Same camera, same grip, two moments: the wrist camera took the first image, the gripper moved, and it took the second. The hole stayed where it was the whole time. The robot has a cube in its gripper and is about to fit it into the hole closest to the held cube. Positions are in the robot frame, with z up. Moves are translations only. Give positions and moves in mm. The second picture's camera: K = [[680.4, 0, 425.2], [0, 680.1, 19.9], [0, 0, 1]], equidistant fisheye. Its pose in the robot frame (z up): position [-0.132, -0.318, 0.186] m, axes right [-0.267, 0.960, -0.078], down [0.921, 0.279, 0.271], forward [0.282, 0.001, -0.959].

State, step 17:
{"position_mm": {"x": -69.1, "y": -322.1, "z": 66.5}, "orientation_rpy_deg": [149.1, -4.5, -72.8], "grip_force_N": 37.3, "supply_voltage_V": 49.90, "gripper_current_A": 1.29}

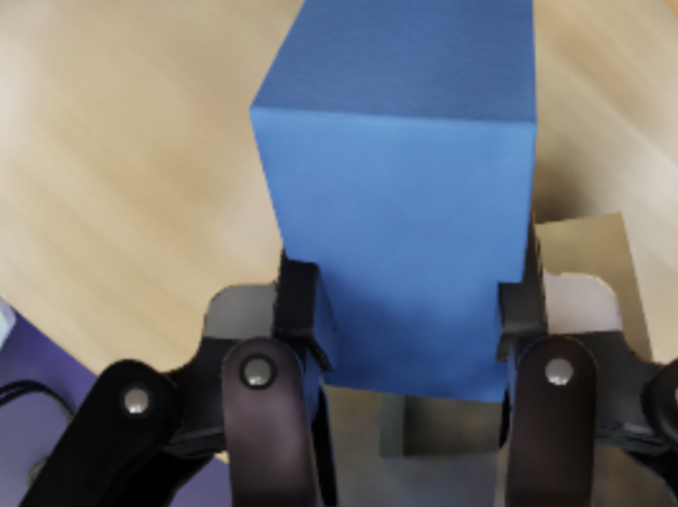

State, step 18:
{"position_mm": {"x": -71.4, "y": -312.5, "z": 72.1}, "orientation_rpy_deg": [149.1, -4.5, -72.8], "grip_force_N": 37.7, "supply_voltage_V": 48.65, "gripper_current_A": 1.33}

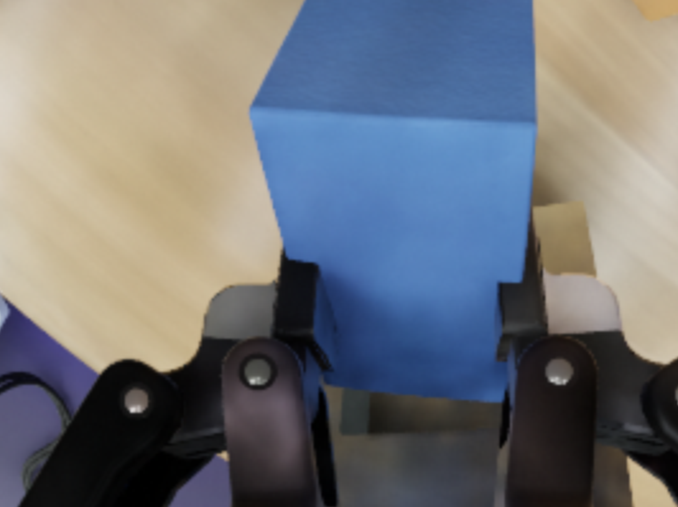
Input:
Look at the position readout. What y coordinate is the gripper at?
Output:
-312.5 mm

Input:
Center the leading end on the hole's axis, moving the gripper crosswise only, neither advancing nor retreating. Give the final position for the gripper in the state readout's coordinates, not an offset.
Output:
{"x": -71.0, "y": -314.6, "z": 70.6}

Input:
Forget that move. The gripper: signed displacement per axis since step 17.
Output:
{"x": -2.3, "y": 9.6, "z": 5.6}

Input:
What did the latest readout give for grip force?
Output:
37.7 N

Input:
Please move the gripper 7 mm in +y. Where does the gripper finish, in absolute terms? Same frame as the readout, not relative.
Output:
{"x": -71.4, "y": -305.5, "z": 72.1}
